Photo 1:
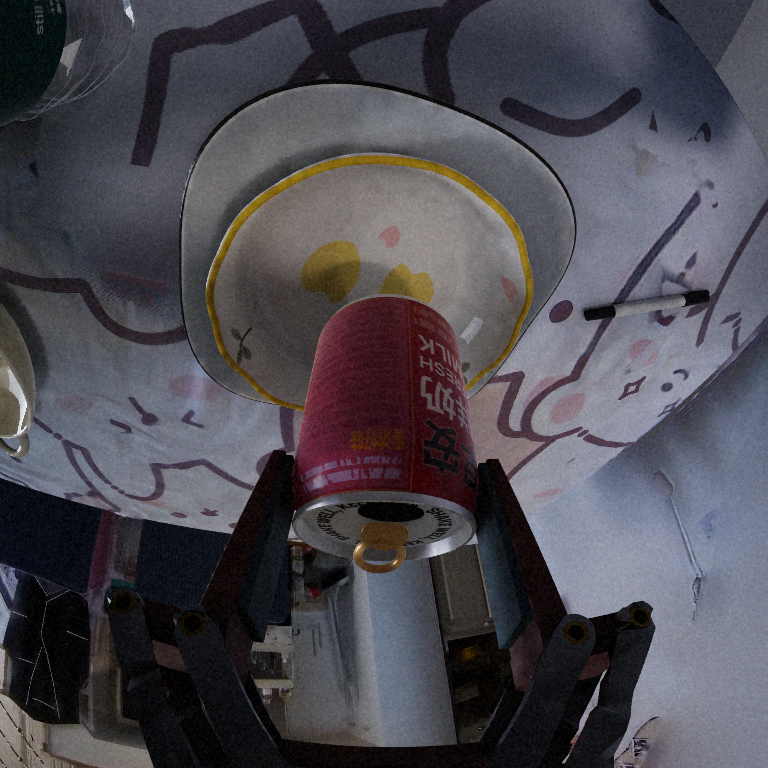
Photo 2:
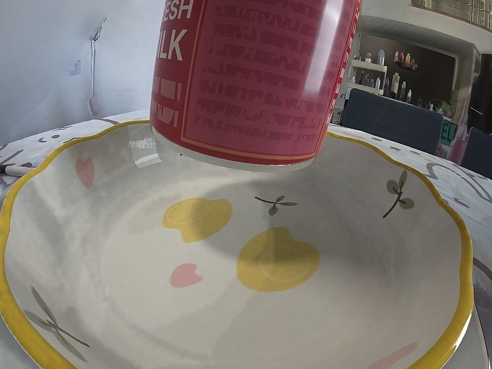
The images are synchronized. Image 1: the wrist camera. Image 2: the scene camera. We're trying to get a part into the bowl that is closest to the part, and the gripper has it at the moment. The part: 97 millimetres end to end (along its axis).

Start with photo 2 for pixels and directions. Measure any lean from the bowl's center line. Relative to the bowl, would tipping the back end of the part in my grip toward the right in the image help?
No
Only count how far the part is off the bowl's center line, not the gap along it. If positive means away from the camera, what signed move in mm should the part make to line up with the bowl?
-14.6 mm
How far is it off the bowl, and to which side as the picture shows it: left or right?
2.8 mm to the left
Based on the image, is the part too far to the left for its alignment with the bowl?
Yes
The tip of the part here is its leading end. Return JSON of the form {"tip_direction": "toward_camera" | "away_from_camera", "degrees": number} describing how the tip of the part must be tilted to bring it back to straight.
{"tip_direction": "toward_camera", "degrees": 3}
